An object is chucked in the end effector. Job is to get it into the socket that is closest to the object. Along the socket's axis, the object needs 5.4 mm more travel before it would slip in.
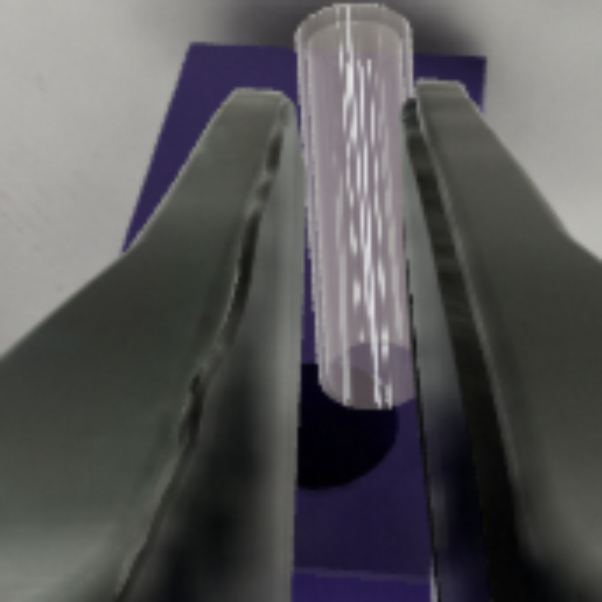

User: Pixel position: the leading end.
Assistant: [374, 372]

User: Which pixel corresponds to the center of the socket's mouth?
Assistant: [318, 423]

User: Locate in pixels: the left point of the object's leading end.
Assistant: [318, 376]

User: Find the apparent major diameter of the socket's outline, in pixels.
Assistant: 160 px

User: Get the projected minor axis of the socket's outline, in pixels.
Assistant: 125 px

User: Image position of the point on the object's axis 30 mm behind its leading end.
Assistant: [356, 81]

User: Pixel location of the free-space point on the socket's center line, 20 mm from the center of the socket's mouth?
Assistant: [307, 262]

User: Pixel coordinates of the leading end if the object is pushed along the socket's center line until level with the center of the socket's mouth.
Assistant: [375, 413]

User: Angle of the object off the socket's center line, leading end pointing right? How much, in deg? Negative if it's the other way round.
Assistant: 1

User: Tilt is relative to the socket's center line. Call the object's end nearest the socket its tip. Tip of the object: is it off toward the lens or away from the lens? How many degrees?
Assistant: Toward the lens, 8°

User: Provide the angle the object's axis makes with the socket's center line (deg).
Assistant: 8 degrees
